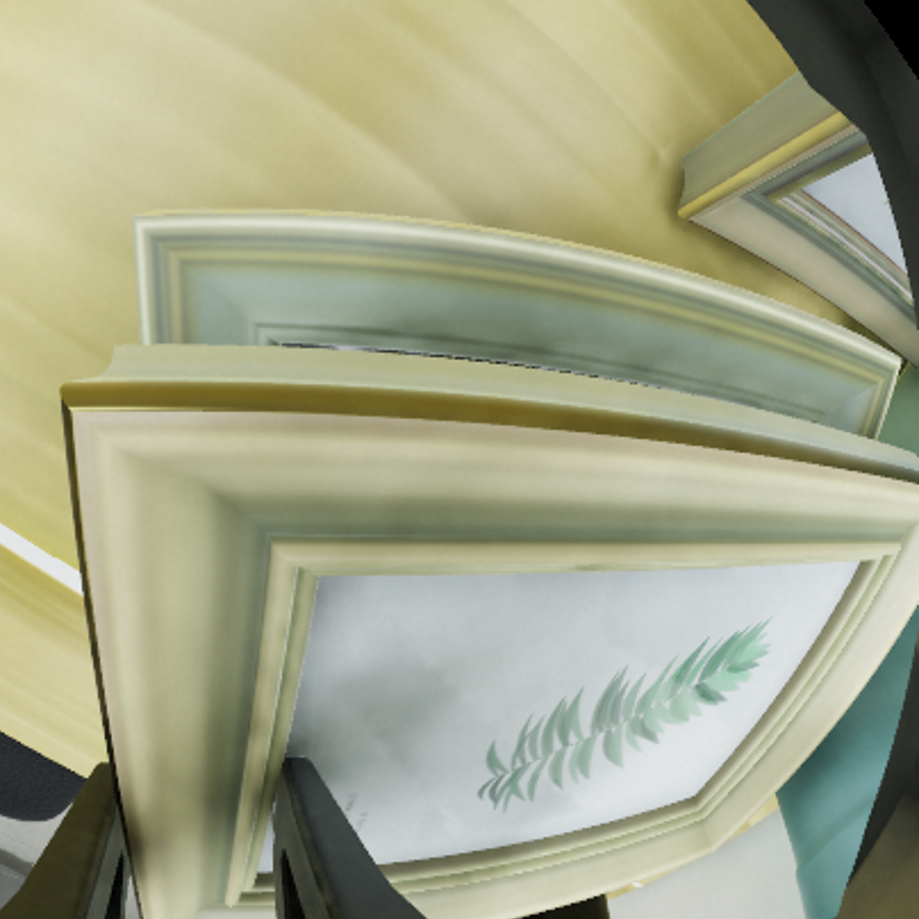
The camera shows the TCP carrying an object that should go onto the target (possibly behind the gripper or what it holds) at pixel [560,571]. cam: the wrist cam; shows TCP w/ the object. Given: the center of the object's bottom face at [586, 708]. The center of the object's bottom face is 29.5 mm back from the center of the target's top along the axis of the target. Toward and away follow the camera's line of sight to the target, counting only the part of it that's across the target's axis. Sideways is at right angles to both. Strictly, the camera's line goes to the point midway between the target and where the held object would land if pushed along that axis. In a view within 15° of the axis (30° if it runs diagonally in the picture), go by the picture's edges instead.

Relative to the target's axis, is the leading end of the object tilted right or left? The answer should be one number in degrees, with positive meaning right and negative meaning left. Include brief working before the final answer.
Leading end at [586, 708]
20 mm back along its center line: [624, 782]
If it were straight, that would be at [610, 785]
The difference has a component of 14.3 px right
At about 4.93 px/mm, that's 14.3 / 4.93 = 2.9 mm
Its rear end leans asin(2.9 / 20) = 8° that way, so its leading end points left
=> -8

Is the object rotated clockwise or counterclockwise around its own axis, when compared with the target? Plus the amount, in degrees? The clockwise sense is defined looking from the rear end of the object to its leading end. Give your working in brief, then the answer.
Across its leading end, its midline runs from [141, 733] to [802, 663]
Matched to the target, that would run from [142, 746] to [808, 653]
So it's rolled about 2° clockwise
=> clockwise, 2°

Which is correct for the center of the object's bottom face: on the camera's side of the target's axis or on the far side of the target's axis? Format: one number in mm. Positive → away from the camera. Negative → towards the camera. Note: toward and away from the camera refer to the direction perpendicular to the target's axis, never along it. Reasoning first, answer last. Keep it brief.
Leading end at [586, 708], target at [560, 571]
Gap along the axis ≈ 29.5 mm
Pushed straight on, it lands at [553, 617]
Its miss has a component of 37.9 px away from the camera
Scale that way ≈ 2.86 px/mm
Offset = 37.9 / 2.86 = 13.3 mm
=> +13.3
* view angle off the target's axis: 43°
